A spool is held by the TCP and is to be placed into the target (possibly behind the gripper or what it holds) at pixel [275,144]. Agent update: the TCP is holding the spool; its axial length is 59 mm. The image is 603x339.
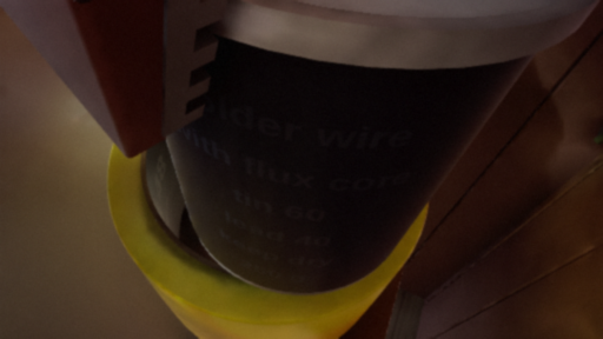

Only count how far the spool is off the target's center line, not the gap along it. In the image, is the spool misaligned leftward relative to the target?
No
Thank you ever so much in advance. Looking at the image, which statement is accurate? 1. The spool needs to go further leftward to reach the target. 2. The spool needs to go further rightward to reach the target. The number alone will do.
1
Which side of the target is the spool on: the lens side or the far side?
the lens side
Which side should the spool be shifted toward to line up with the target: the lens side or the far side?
the far side
